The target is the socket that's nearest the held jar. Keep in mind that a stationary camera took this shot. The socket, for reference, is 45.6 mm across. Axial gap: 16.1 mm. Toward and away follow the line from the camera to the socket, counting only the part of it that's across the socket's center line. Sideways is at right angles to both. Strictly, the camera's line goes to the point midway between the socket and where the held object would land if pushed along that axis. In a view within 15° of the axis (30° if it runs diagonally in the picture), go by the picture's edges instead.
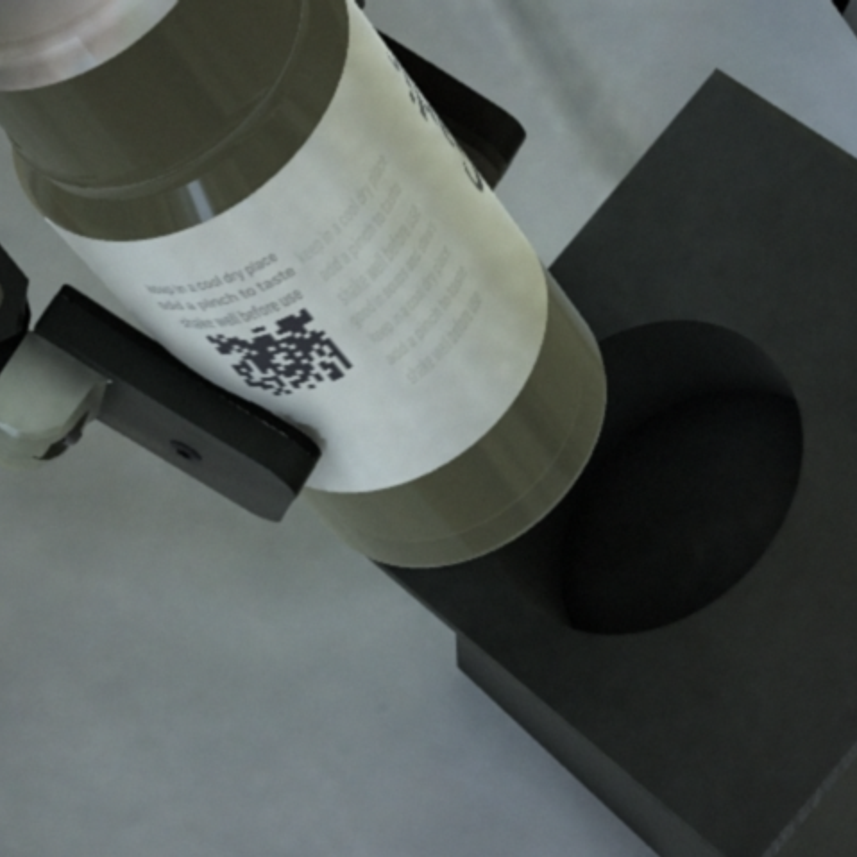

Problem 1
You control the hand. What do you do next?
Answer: Swing the held jar's rear end 5.6° down in the image, pivoting on its leading end. Move the held jar 0.0122 m up in the image and 0.0147 m closer to the camera. Then slide it straight in.
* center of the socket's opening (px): [643, 474]
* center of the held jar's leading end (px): [460, 430]
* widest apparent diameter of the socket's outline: 346 px
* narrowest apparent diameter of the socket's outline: 276 px
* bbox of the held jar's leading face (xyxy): [315, 293, 610, 573]
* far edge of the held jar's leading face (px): [373, 347]
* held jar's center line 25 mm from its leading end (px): [379, 330]
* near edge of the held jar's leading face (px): [552, 518]
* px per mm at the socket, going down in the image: 7.6
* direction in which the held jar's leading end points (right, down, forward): [0.40, 0.50, 0.77]
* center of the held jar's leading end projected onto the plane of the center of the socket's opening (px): [516, 481]
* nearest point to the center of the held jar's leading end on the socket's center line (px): [589, 422]
